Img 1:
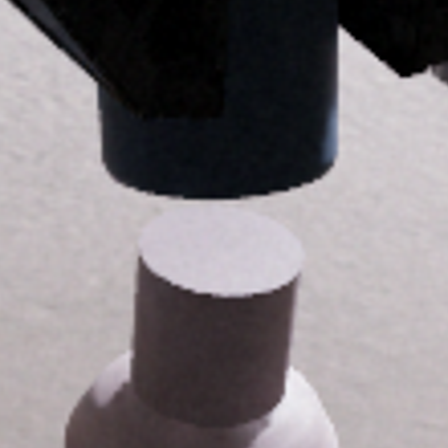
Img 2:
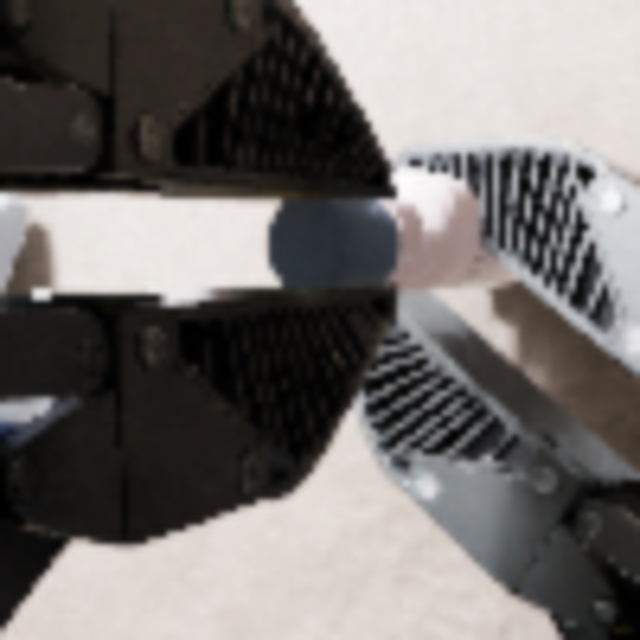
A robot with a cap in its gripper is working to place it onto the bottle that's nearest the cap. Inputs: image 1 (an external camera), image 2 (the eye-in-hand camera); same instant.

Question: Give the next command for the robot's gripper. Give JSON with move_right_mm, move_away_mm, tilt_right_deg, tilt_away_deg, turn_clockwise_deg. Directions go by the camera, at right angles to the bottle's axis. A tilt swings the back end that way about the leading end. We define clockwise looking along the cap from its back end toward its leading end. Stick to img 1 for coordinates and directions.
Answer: {"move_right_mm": 0.5, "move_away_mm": 3.9, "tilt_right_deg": 7, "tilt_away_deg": -12, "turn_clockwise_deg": 0}
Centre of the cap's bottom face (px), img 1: [220, 168]
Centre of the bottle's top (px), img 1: [221, 248]
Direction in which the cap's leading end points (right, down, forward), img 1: [0.03, 0.86, 0.50]
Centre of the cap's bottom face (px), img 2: [364, 244]
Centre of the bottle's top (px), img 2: [367, 229]
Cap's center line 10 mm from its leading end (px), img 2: [323, 244]
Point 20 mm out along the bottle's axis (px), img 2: [313, 227]
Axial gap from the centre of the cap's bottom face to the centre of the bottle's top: 8.3 mm
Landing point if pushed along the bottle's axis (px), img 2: [385, 244]
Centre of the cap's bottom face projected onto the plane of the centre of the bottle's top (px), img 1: [210, 278]
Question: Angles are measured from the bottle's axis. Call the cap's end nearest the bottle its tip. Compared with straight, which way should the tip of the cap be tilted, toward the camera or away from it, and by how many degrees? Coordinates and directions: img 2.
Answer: Away from the camera, 14°
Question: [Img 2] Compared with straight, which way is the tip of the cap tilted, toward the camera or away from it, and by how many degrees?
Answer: Toward the camera, 14°
